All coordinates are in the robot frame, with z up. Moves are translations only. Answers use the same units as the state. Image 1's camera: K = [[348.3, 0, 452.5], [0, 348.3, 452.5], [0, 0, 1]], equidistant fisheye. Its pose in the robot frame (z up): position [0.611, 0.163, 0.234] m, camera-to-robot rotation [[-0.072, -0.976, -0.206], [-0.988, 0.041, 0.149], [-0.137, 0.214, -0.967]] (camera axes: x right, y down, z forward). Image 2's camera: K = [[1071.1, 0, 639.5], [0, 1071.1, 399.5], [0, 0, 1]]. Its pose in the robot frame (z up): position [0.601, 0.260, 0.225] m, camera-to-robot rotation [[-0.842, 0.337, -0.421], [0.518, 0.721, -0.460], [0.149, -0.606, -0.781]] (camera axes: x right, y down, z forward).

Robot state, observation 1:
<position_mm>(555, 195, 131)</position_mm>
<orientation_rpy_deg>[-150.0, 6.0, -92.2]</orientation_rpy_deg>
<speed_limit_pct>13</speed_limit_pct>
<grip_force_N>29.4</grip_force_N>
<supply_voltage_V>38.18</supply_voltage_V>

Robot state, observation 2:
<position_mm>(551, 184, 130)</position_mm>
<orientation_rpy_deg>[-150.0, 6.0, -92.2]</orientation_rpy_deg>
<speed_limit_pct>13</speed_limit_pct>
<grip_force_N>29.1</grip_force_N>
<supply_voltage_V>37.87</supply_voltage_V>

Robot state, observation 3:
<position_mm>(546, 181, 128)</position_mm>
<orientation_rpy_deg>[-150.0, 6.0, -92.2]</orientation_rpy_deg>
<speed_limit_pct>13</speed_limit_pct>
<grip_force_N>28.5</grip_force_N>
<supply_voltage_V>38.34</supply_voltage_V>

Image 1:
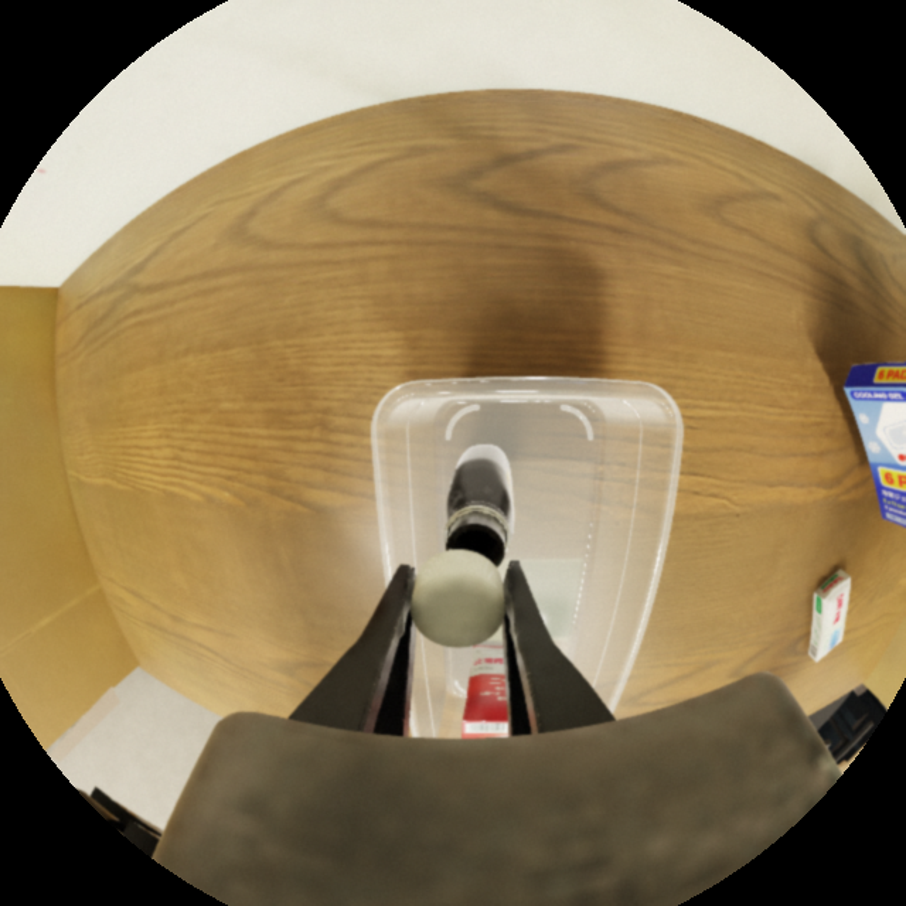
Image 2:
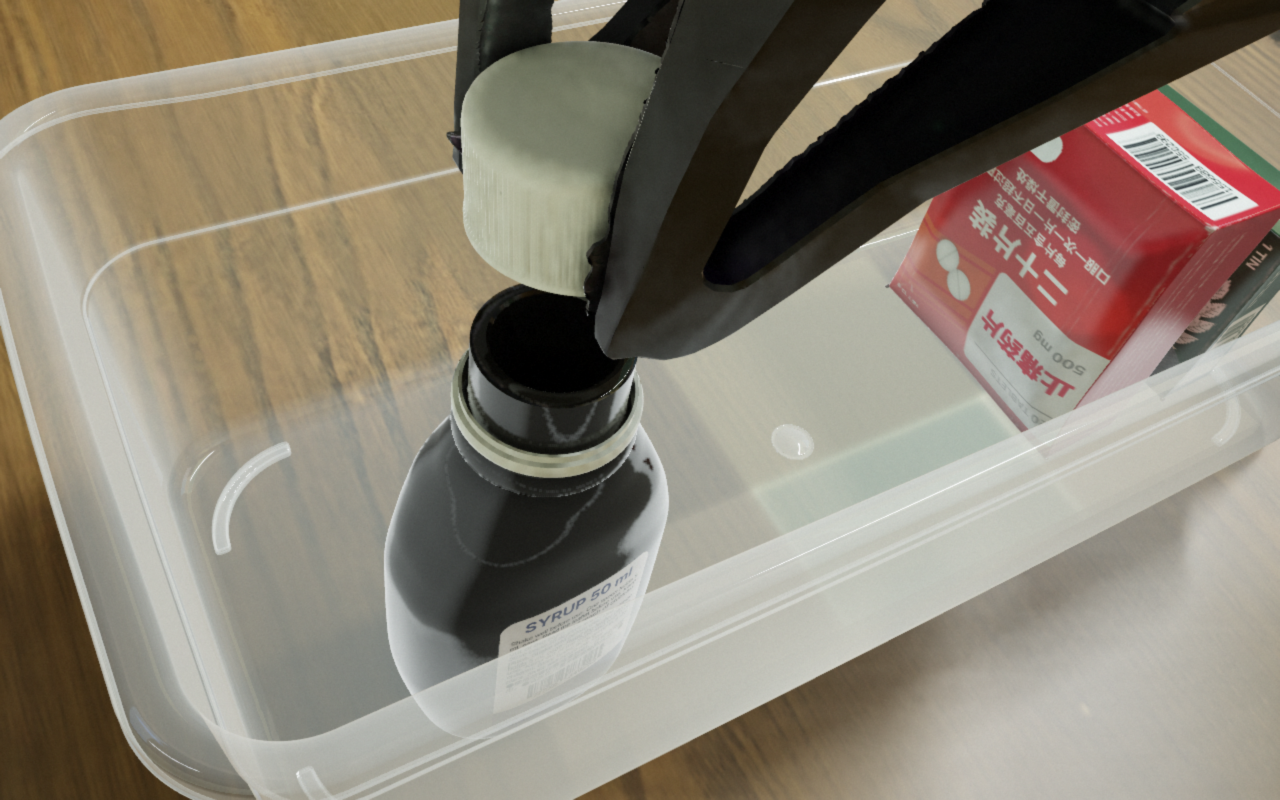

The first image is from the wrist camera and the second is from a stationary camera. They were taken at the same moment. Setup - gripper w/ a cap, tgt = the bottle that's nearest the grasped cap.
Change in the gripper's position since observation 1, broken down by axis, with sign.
(-9, -14, -3)
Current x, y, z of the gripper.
(546, 181, 128)
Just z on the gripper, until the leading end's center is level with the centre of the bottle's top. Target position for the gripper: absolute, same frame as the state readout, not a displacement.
(546, 181, 101)
